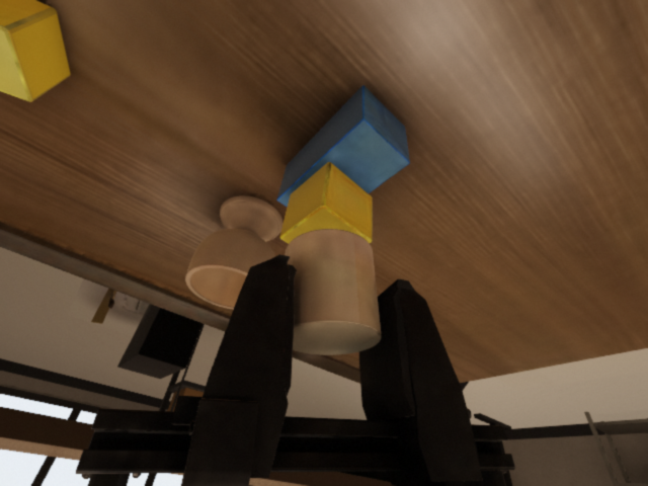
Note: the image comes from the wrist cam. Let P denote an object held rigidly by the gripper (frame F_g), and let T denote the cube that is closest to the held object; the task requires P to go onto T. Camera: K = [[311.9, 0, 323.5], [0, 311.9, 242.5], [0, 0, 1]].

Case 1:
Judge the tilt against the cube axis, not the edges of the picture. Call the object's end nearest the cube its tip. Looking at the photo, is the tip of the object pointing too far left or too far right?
It's pointing too far left.
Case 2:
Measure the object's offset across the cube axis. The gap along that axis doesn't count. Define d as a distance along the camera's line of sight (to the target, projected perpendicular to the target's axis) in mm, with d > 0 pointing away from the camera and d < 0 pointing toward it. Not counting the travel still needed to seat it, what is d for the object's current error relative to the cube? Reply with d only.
-17.3
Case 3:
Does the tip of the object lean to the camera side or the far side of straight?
It leans to the camera side, by 5°.
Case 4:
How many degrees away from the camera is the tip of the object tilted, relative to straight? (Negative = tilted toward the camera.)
-5°
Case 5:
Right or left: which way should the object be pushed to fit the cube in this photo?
It should be pushed to the left.
